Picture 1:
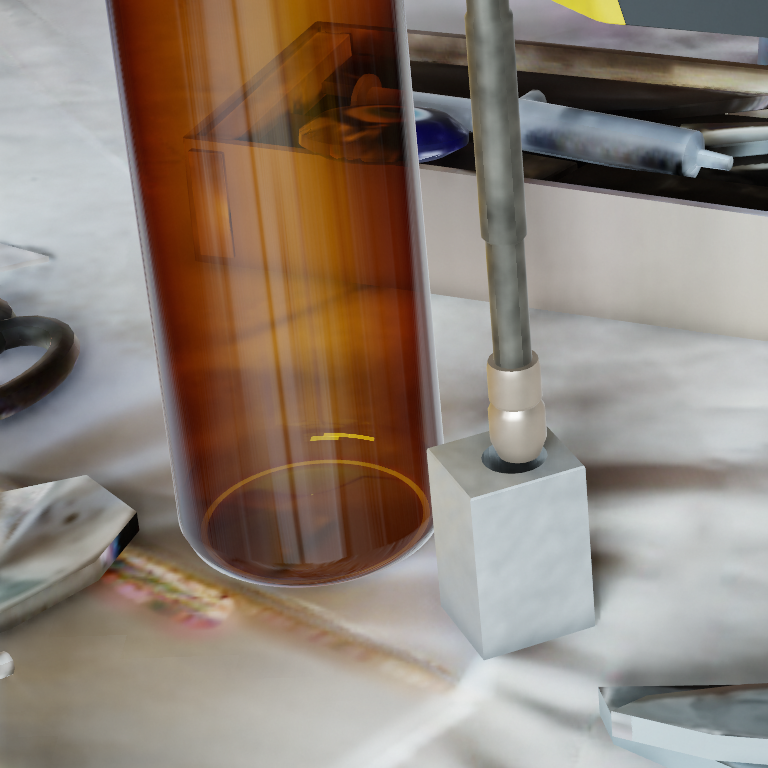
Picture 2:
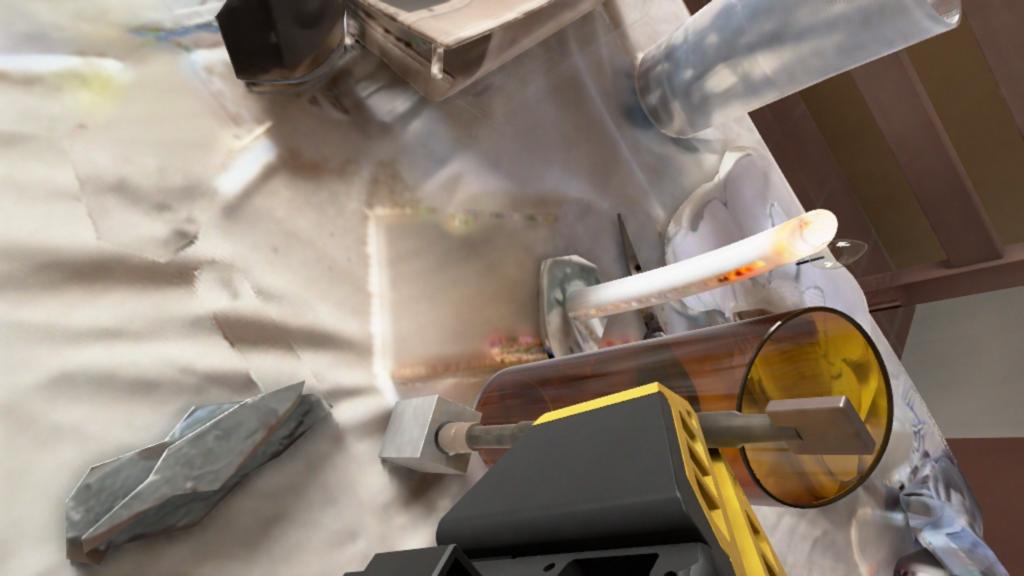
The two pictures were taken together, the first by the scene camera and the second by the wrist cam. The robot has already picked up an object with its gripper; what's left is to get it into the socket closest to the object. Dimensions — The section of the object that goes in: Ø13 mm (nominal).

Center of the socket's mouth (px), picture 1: (514, 456)
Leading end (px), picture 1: (519, 455)
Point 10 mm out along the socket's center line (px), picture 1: (511, 419)
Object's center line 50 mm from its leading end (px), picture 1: (506, 264)
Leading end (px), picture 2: (446, 438)
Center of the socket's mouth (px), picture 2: (449, 438)
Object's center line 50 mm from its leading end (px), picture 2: (510, 436)
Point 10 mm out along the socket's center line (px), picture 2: (460, 437)
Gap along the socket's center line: 0.9 mm
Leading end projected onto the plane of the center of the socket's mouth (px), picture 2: (445, 438)
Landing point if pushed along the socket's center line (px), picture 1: (520, 459)

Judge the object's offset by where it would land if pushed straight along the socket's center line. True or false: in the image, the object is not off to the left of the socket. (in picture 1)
True

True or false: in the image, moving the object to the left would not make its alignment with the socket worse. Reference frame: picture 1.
True

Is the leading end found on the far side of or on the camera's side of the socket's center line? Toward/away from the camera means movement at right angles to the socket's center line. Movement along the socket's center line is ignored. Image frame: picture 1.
Camera's side

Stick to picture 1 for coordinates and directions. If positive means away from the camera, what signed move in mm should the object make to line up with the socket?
+1.4 mm

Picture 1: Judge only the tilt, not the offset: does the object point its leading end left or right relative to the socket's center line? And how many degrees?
0 deg

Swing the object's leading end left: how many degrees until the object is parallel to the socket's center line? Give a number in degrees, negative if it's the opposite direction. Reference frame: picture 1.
0

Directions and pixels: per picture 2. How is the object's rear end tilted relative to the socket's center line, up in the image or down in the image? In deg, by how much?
0 deg

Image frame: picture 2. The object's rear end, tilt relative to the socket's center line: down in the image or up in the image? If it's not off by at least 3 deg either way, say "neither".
neither
